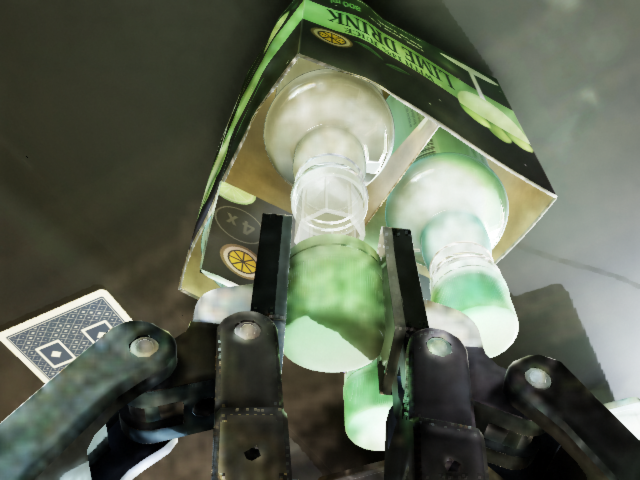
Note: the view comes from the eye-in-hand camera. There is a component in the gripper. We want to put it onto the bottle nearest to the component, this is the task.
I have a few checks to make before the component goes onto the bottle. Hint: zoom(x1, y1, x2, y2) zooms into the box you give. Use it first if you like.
zoom(200, 10, 550, 360)
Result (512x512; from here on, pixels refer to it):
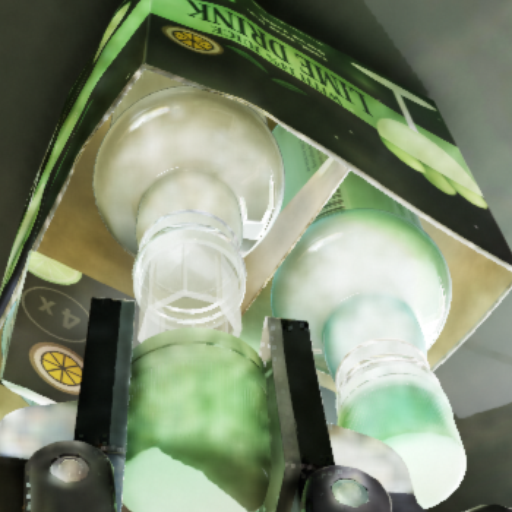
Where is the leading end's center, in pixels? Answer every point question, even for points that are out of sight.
(193, 378)
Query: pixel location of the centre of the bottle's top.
(189, 333)
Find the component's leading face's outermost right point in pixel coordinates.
(267, 378)
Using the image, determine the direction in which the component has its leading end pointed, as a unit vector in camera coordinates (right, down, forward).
[0.02, -0.71, 0.71]
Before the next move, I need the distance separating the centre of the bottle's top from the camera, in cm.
19.4 cm
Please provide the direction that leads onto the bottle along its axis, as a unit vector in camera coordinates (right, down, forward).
[0.01, -0.57, 0.82]
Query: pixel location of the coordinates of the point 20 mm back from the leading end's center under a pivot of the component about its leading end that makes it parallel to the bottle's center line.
(194, 456)
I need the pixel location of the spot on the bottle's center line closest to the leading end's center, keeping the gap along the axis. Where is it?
(189, 419)
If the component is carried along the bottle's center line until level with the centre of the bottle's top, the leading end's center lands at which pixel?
(192, 295)
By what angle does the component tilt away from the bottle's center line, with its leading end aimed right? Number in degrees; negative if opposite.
0.6
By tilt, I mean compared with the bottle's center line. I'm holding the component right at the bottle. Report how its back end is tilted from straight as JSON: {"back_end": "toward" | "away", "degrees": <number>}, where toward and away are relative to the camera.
{"back_end": "away", "degrees": 10.4}
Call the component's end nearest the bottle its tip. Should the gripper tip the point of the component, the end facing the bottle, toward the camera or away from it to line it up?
Away from it
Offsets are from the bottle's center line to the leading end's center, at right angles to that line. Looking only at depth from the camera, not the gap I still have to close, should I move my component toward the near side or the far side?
Toward the far side.
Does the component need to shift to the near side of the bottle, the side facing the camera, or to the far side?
far
